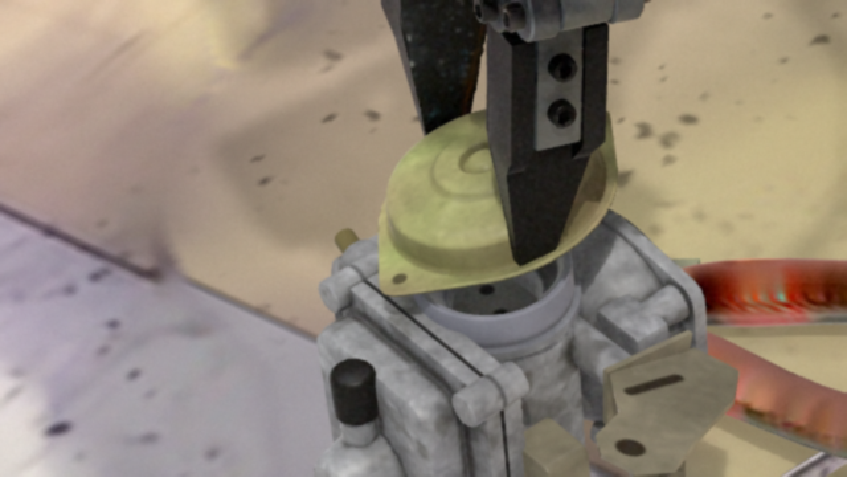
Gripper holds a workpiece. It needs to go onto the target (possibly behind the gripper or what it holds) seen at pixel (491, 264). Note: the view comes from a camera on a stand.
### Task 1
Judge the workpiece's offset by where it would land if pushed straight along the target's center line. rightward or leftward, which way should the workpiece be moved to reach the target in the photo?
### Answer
leftward
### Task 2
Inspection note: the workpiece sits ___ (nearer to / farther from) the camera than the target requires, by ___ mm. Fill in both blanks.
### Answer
Farther from, 9.3 mm
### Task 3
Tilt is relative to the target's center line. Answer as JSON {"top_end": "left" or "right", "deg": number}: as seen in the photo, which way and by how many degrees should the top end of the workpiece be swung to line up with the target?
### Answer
{"top_end": "right", "deg": 11}
